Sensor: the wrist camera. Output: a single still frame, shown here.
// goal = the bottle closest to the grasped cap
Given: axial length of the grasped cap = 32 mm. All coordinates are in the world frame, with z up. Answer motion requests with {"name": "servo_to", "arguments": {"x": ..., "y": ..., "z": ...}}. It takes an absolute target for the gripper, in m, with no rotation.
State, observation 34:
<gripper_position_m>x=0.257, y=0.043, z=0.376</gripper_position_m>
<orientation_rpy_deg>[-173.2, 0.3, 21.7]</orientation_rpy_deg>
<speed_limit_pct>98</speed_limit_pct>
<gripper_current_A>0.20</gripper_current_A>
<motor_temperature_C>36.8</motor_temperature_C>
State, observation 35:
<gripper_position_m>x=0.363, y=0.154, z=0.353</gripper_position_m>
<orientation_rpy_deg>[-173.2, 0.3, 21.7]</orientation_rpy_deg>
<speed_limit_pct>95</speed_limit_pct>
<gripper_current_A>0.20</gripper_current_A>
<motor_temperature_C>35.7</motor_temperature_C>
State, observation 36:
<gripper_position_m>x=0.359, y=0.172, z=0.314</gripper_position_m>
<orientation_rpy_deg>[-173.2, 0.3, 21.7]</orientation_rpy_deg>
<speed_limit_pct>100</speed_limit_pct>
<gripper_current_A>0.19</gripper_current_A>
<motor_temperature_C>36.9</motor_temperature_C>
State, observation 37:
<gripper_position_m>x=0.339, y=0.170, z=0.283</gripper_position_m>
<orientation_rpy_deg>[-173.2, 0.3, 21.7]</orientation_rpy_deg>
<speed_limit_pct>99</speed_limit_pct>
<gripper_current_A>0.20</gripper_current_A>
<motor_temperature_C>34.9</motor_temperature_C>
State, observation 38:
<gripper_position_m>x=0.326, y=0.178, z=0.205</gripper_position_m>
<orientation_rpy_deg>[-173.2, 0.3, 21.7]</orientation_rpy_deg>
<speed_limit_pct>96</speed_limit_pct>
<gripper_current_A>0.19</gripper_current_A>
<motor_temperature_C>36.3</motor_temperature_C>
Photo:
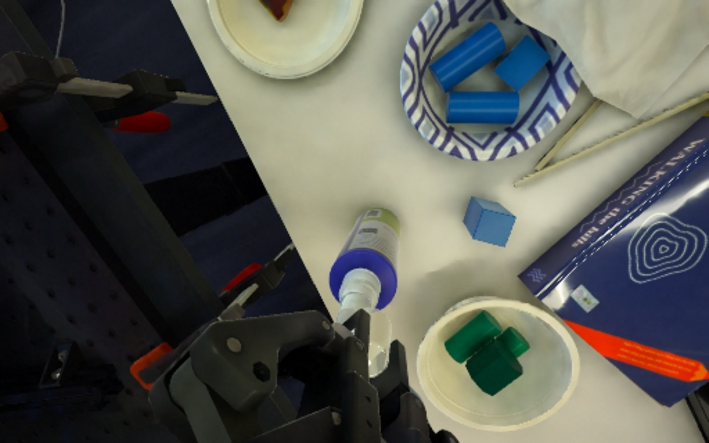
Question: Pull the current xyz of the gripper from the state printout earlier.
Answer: x=0.326, y=0.178, z=0.205
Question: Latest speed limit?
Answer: 96%
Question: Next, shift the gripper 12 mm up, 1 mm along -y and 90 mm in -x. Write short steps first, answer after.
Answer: Now at x=0.326, y=0.178, z=0.205
Move by x=-0.090, y=-0.001, z=0.012
x: 0.326 - 0.090 = 0.236
y: 0.178 - 0.001 = 0.177
z: 0.205 + 0.012 = 0.217
Answer: {"name": "servo_to", "arguments": {"x": 0.236, "y": 0.177, "z": 0.217}}
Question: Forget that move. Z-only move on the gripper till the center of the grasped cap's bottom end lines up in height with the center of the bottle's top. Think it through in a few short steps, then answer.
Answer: Now at x=0.326, y=0.178, z=0.205
Move by x=0.000, y=0.000, z=-0.002
x: 0.326 + 0.000 = 0.326
y: 0.178 + 0.000 = 0.178
z: 0.205 - 0.002 = 0.203
Answer: {"name": "servo_to", "arguments": {"x": 0.326, "y": 0.178, "z": 0.203}}
